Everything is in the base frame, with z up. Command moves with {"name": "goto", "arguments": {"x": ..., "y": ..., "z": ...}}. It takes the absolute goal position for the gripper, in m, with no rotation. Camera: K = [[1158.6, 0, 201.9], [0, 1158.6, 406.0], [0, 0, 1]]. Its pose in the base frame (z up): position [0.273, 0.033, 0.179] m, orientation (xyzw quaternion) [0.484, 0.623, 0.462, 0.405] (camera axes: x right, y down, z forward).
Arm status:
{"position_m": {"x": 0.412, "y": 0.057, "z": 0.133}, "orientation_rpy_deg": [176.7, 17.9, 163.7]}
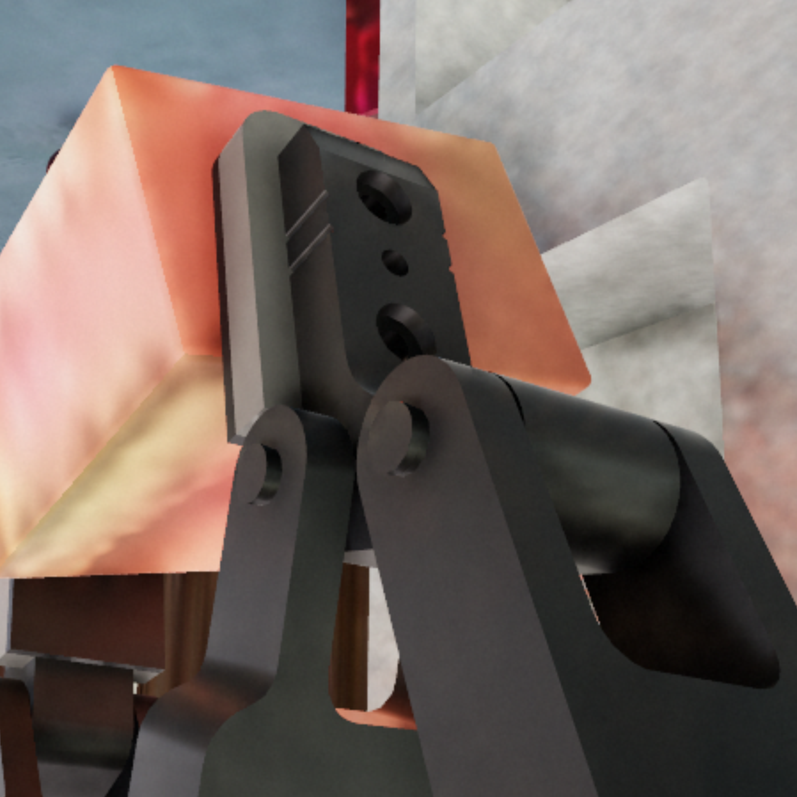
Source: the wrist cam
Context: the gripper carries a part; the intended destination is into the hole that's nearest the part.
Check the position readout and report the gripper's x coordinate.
0.412 m
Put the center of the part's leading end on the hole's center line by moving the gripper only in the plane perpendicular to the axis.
{"name": "goto", "arguments": {"x": 0.400, "y": 0.060, "z": 0.137}}
